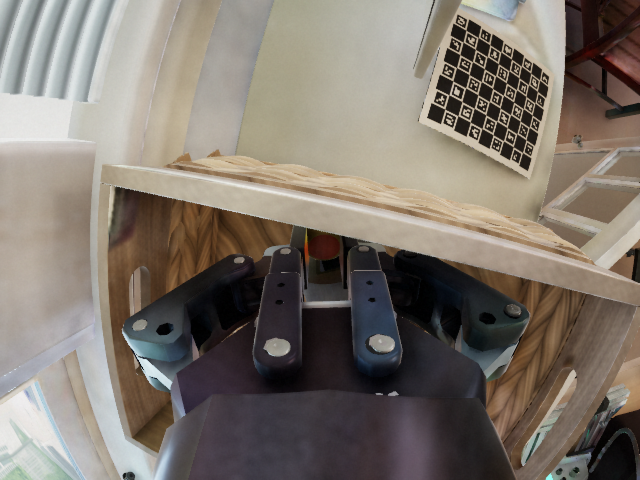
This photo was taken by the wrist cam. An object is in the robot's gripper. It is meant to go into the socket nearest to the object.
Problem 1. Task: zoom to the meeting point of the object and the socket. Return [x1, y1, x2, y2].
[270, 200, 380, 310]
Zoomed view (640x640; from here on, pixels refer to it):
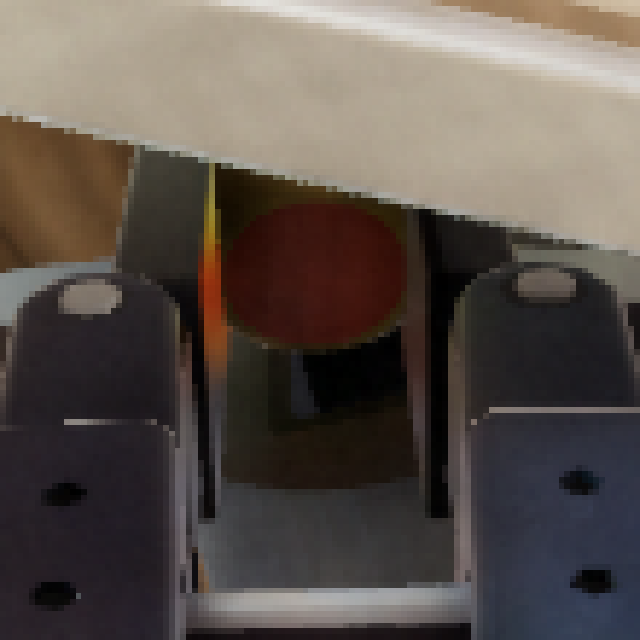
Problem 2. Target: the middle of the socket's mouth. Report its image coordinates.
(391, 341)
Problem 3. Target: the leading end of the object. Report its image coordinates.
(313, 289)
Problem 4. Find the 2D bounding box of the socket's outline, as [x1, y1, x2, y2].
[289, 270, 504, 419]
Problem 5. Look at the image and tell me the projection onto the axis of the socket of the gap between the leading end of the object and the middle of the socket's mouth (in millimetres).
8.5 mm
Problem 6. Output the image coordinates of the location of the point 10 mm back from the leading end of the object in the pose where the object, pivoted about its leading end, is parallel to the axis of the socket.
(286, 198)
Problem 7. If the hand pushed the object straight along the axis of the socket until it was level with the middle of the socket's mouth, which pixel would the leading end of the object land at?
(335, 363)
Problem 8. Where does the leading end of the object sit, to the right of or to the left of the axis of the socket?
Left
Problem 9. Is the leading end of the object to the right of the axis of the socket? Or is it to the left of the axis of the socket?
Left
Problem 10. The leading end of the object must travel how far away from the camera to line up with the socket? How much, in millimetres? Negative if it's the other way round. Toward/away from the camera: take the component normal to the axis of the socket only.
+1.2
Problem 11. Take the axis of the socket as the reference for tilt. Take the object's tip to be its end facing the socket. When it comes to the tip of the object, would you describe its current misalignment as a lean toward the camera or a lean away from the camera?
Away
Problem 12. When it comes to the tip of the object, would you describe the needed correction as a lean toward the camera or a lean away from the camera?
Toward
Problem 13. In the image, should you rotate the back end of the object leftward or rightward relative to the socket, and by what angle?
Leftward, 11°
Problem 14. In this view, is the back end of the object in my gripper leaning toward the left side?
No
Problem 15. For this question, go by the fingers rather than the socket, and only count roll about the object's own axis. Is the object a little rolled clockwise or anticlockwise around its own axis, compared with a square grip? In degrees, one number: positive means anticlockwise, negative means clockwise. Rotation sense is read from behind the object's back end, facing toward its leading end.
+1
